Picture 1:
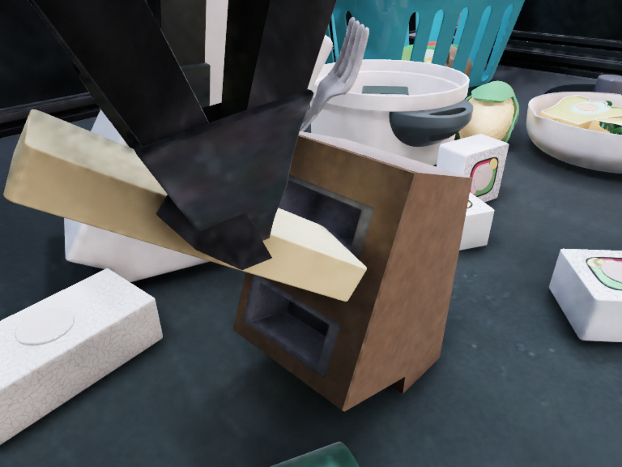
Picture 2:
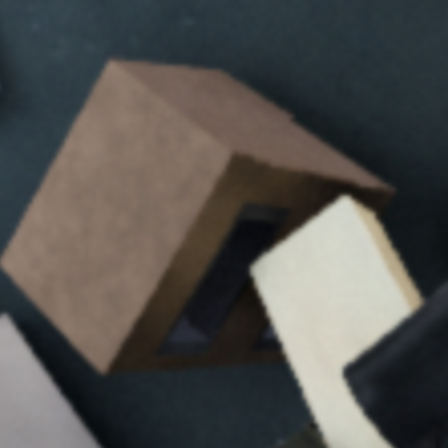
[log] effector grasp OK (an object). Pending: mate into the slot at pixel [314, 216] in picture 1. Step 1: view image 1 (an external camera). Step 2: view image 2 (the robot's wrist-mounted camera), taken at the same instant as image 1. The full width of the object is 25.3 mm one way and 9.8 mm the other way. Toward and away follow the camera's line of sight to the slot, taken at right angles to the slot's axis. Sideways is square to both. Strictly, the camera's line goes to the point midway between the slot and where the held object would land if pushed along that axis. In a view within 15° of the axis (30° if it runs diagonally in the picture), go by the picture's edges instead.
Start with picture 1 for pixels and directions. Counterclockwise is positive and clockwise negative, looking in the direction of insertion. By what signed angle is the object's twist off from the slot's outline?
-8°
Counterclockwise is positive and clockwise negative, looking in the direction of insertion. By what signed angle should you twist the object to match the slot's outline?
+8°
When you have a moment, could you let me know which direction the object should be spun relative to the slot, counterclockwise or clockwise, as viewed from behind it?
Counterclockwise
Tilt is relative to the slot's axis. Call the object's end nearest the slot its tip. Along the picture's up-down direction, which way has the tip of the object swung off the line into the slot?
Downward
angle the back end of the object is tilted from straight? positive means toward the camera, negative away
-12°
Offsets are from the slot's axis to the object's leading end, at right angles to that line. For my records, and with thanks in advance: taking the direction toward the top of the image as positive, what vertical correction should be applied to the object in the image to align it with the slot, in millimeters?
+13.1 mm
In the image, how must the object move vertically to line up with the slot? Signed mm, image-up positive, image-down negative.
+13.1 mm
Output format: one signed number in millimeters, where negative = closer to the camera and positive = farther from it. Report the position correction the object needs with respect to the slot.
12.0
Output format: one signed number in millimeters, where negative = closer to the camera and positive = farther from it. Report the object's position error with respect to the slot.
-12.0
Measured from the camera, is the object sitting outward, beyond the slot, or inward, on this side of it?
Inward
